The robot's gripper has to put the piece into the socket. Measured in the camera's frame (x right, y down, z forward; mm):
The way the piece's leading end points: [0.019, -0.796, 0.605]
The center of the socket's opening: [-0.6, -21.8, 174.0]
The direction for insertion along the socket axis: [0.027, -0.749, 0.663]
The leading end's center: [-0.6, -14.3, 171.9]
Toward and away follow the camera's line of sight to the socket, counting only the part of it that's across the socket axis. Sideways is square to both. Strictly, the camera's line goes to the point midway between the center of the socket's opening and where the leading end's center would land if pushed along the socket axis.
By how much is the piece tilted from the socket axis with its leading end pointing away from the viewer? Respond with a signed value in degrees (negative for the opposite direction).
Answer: -4
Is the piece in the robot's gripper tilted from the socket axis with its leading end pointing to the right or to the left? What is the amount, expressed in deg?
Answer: Left, 1°
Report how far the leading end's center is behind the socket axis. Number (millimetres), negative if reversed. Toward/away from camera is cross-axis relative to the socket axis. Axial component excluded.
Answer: 3.4
